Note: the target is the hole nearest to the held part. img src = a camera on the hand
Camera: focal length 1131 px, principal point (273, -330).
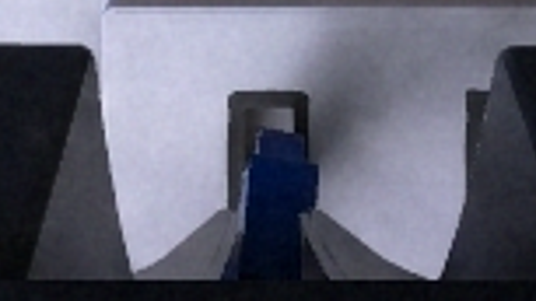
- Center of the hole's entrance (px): (268, 171)
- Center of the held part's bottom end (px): (270, 190)
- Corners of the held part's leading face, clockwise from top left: (260, 126), (304, 134), (280, 252), (236, 244)
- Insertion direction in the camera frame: [-0.01, -0.02, 1.00]
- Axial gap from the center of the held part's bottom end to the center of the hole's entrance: 7.1 mm
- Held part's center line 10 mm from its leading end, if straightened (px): (270, 226)
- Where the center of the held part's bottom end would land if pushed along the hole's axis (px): (270, 167)

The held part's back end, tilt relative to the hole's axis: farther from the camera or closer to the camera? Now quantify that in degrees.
5° farther

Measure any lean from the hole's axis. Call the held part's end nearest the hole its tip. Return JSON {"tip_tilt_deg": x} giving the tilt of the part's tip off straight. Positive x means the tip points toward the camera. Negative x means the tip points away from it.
{"tip_tilt_deg": 5}

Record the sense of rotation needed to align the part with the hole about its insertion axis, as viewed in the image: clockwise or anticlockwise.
anticlockwise

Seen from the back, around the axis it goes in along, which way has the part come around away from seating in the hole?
Clockwise

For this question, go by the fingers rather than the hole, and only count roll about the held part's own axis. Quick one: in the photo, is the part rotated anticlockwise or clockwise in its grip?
It's rotated clockwise in its grip.

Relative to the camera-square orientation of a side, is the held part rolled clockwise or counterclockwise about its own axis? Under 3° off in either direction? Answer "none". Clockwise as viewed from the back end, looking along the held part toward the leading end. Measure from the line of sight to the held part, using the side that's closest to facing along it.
Clockwise
